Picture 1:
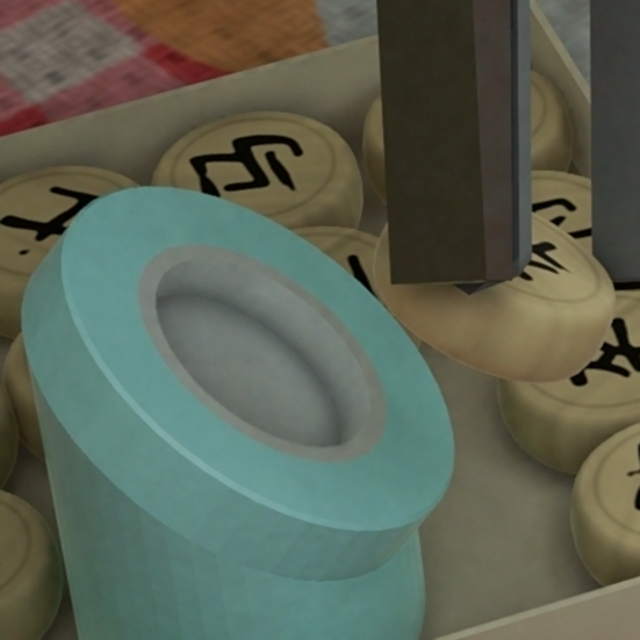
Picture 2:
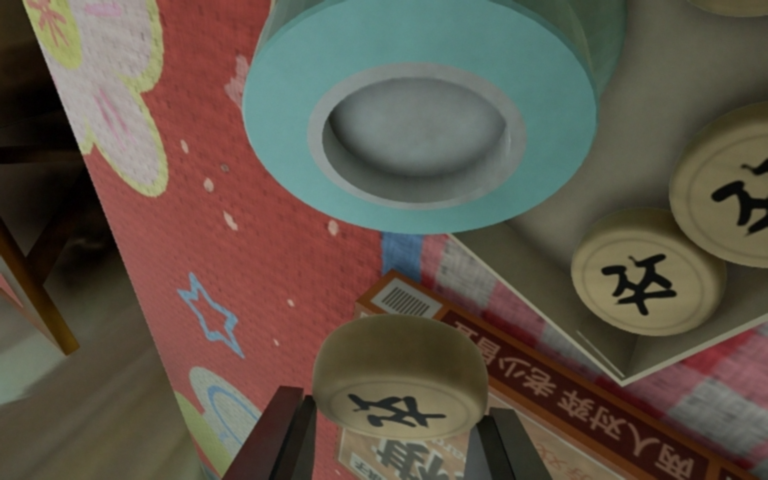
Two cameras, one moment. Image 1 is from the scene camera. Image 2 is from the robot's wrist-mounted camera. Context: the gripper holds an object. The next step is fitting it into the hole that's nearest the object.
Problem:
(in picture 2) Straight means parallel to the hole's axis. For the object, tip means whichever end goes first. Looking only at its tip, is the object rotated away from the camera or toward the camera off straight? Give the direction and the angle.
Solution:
Away from the camera, 13°
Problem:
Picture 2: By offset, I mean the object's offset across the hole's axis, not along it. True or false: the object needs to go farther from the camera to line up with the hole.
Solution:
False
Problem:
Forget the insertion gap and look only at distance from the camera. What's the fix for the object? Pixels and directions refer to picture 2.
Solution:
Move it toward the camera.
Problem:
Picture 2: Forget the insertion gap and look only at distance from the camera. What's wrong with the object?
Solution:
Too far from the camera.
